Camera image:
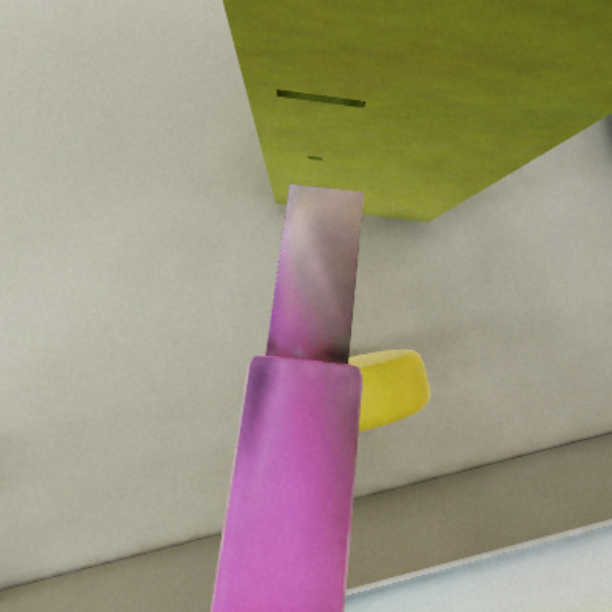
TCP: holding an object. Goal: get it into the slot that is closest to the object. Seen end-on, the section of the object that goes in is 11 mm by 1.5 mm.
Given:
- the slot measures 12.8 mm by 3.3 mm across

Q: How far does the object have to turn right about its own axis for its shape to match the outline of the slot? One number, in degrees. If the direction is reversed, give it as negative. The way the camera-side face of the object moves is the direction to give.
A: 2.1
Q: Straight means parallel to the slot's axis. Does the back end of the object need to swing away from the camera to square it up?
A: Yes
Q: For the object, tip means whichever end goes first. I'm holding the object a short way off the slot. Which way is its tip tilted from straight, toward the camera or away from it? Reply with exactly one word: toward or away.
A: away
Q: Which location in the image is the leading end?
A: (326,190)
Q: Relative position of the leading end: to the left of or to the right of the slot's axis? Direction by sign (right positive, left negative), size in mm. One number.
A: 2
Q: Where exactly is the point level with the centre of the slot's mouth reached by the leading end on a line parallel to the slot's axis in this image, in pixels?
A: (336,106)
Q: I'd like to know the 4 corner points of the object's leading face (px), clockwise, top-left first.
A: (289,183), (364,191), (363,196), (289,188)
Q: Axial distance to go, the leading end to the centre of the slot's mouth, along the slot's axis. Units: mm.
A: 13 mm
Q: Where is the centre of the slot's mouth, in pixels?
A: (320,98)
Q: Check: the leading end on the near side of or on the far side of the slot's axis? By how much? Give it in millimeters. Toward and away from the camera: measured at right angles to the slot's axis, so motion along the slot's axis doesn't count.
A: far side, 3 mm
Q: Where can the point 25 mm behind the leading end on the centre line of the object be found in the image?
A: (307,352)
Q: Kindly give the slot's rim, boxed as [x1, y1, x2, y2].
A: [276, 89, 366, 108]
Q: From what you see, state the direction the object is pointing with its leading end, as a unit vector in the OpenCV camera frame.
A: [0.09, -0.92, 0.38]
